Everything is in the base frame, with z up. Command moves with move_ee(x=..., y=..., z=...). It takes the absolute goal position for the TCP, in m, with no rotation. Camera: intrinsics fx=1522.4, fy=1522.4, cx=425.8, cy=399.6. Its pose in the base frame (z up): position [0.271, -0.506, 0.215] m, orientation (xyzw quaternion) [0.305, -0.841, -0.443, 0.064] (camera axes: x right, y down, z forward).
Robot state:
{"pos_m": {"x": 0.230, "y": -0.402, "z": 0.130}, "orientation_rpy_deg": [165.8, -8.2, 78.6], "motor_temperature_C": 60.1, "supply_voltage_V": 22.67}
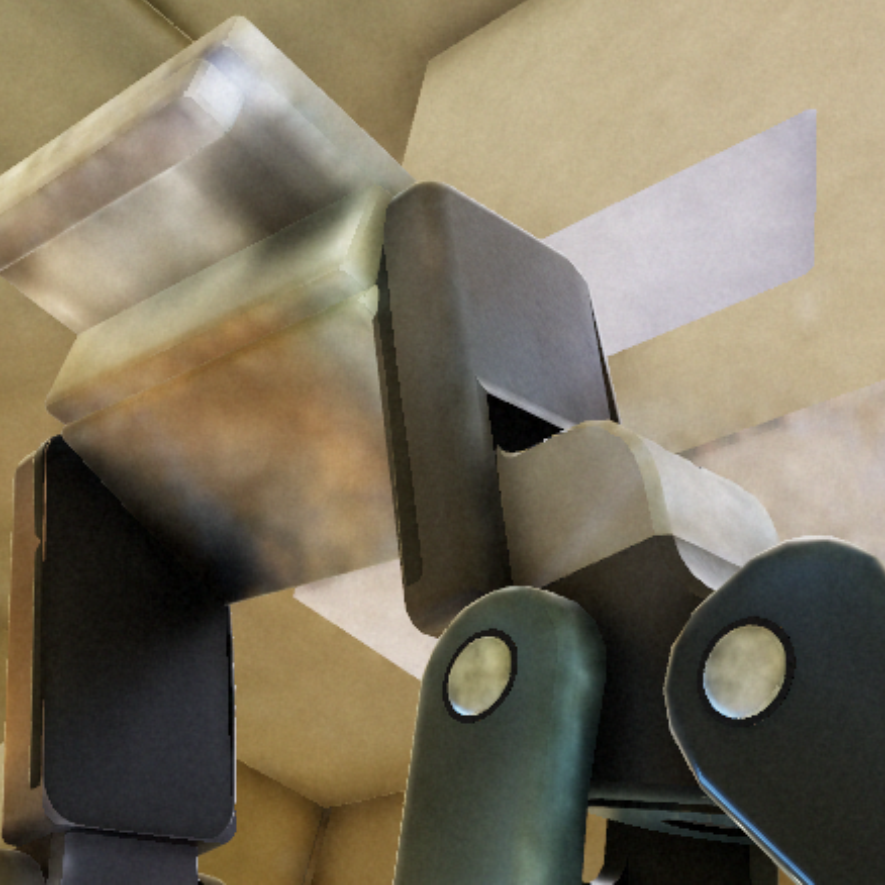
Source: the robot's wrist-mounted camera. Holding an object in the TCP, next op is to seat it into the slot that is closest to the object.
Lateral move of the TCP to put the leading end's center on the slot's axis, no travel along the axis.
move_ee(x=0.226, y=-0.420, z=0.107)
